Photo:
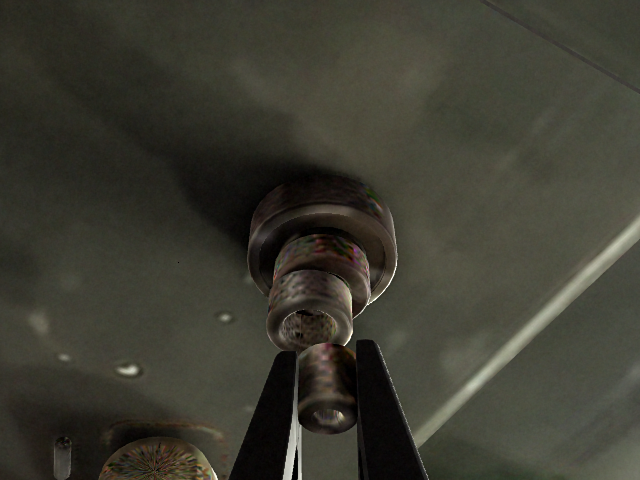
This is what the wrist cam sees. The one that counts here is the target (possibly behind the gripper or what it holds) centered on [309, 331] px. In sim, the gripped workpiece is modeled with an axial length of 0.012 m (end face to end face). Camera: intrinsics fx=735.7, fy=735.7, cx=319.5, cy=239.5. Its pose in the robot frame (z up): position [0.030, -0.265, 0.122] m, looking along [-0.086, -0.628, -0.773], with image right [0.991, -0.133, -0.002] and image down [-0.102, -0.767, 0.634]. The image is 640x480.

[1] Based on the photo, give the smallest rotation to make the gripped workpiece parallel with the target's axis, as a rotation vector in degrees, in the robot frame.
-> [-5, 0, 0]
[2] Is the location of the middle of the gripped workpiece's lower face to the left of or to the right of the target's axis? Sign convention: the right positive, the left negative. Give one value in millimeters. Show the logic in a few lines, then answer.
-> Leading end at [328, 359], target at [309, 331]
Gap along the axis ≈ 4.7 mm
Pushed straight on, it lands at [327, 340]
Its miss has a component of 18.3 px to the right
Scale that way ≈ 5.43 px/mm
Offset = 18.3 / 5.43 = 3.4 mm
Answer: 3.4
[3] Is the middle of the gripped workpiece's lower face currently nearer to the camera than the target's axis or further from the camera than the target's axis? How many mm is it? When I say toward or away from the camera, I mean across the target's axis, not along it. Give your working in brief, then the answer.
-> Leading end at [328, 359], target at [309, 331]
Gap along the axis ≈ 4.7 mm
Pushed straight on, it lands at [327, 340]
Its miss has a component of 8.7 px further from the camera
Scale that way ≈ 3.75 px/mm
Offset = 8.7 / 3.75 = 2.3 mm
Answer: further, 2.3 mm
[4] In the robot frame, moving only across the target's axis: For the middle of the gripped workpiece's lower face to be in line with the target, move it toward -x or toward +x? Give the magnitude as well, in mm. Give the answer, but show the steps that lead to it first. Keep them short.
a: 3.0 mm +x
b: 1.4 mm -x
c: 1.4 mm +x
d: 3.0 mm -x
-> Move to the right ≈ -3.4 mm, along [0.99, -0.14, 0.00]
Move further from the camera ≈ -2.3 mm, along [-0.14, -0.99, 0.00]
x: -3.4 × 0.99 + -2.3 × -0.14 = -3.0 mm
Answer: d
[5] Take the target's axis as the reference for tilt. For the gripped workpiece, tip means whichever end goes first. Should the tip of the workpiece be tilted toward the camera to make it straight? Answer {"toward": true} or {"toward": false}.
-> {"toward": false}
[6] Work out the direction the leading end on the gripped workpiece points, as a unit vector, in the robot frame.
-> [0.01, 0.08, -1.00]
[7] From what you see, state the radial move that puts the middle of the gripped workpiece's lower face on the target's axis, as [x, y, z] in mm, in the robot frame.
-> [-3.0, 2.8, 0.0]
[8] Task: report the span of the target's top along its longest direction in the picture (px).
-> 87 px
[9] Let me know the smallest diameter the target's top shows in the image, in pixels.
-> 60 px
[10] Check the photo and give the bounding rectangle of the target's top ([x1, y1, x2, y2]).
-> [266, 300, 352, 360]
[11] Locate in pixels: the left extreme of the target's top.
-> [265, 331]
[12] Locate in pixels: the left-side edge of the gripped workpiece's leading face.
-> [296, 359]
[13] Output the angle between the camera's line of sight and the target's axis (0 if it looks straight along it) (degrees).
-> 46°
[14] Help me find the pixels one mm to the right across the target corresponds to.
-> 5.5
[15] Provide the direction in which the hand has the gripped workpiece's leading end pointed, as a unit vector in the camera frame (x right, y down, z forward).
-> [0.00, -0.69, 0.72]
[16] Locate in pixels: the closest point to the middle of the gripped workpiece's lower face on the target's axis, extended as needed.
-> [309, 350]
